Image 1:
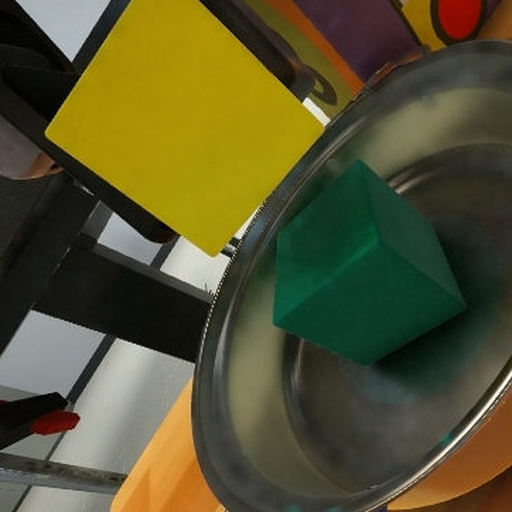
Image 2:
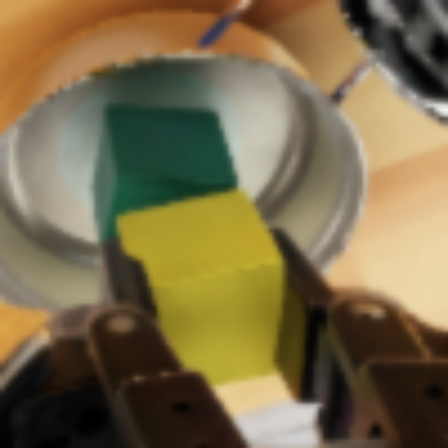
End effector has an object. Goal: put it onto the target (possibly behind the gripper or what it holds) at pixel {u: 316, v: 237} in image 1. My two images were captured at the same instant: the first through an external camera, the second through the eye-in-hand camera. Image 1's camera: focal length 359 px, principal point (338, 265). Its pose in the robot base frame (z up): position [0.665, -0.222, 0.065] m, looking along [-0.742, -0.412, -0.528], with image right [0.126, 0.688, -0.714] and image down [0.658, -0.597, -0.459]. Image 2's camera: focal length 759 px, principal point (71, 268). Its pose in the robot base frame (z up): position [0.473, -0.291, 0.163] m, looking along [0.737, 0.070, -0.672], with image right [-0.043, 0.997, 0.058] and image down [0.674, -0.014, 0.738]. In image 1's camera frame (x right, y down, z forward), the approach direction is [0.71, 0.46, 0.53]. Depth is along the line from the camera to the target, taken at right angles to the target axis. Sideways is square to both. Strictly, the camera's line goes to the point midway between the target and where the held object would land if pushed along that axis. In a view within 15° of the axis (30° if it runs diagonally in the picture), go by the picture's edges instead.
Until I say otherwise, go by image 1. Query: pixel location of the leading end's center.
(272, 183)
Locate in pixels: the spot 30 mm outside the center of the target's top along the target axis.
(185, 148)
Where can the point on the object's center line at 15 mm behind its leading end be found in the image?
(208, 128)
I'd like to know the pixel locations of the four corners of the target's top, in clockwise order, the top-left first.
(276, 234), (358, 155), (379, 240), (270, 326)
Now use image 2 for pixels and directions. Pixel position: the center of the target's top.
(166, 225)
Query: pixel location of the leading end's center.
(187, 254)
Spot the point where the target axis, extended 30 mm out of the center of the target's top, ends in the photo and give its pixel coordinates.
(186, 321)
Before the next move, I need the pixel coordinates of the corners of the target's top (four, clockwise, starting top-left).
(116, 177), (241, 183), (211, 268), (98, 264)
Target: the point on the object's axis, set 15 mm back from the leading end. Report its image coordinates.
(201, 291)
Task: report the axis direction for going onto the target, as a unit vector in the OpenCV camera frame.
[-0.06, -0.74, 0.67]
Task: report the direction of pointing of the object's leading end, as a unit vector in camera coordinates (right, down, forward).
[-0.07, -0.56, 0.83]
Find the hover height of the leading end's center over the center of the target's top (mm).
13.6
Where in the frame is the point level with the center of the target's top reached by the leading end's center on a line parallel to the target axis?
(178, 213)
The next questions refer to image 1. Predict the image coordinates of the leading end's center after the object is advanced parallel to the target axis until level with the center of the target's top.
(321, 219)
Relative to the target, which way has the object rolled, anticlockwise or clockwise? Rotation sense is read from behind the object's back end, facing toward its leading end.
anticlockwise
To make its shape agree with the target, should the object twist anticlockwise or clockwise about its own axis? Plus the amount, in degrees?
17° clockwise
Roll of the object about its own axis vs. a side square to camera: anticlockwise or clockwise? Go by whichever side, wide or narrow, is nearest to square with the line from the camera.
clockwise
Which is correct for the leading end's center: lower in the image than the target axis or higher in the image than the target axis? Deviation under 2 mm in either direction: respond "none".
higher
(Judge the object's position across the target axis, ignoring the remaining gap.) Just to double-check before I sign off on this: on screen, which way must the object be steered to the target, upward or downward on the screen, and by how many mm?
Downward, 3.9 mm
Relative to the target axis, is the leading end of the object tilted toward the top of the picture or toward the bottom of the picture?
down
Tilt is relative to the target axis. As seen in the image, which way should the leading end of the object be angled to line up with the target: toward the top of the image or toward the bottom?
top
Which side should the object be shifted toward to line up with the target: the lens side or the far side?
the lens side
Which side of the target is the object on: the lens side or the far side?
the far side
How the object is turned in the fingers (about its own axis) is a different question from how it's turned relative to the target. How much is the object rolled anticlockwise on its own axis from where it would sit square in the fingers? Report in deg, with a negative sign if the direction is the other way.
10
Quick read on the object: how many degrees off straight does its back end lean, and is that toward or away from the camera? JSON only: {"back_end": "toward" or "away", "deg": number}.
{"back_end": "away", "deg": 12}
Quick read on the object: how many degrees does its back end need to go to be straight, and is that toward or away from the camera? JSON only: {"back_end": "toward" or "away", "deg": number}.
{"back_end": "toward", "deg": 12}
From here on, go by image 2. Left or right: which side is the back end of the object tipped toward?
Right
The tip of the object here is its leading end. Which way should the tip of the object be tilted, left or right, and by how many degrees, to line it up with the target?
Right, 4 degrees
